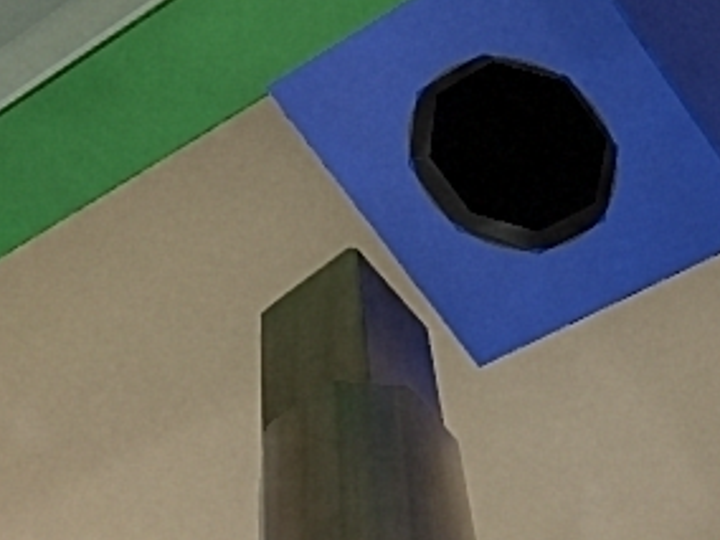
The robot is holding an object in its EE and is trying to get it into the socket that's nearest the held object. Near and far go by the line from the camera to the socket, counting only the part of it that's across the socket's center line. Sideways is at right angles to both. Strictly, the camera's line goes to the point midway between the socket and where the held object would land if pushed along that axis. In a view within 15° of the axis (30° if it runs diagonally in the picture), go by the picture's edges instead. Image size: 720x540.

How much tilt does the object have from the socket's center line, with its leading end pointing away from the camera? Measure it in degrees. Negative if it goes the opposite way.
18.9
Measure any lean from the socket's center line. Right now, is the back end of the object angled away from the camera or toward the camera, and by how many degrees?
Toward the camera, 18.9 degrees
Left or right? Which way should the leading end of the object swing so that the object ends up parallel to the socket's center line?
right
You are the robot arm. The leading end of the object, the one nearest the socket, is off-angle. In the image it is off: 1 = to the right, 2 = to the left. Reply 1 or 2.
2
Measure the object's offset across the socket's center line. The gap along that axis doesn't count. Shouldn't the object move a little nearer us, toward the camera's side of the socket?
Yes
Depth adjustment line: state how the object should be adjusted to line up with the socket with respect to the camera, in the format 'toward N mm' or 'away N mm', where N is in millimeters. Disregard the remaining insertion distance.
toward 3 mm
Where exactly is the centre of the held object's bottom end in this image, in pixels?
(342, 304)
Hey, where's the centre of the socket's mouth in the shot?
(511, 156)
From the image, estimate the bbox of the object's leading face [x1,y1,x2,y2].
[267, 235, 416, 370]
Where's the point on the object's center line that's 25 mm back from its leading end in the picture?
(360, 495)
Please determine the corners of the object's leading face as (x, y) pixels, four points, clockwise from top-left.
(267, 297), (350, 235), (416, 310), (333, 370)
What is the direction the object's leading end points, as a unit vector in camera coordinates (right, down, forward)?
[-0.09, -0.46, 0.88]
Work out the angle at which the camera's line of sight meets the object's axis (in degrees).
25.4 degrees
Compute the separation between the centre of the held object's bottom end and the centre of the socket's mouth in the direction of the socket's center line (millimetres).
22 mm
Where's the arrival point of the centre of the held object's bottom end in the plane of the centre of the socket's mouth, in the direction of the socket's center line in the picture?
(447, 149)
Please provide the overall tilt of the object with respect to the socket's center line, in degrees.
24.8 degrees
